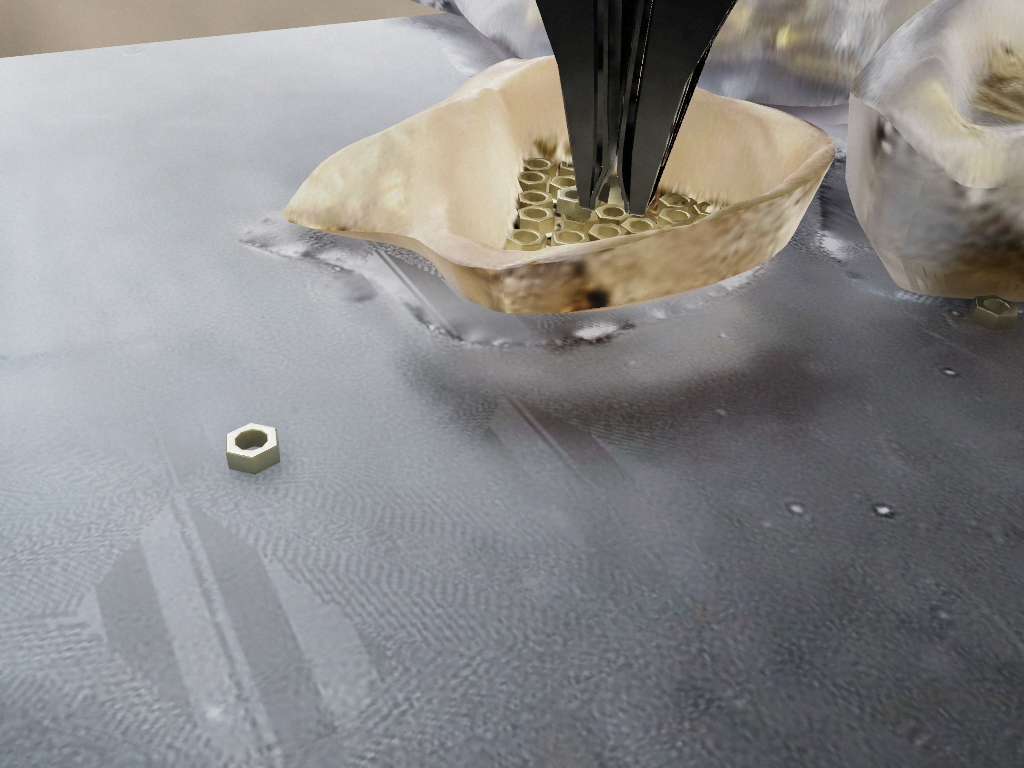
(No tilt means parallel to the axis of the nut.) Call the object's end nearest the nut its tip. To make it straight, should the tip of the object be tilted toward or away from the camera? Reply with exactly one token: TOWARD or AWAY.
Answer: AWAY
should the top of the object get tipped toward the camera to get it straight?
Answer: yes
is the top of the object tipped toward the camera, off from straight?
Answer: no
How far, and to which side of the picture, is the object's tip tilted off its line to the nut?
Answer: 2.8° to the left
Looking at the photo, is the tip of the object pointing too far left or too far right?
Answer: It's pointing too far left.
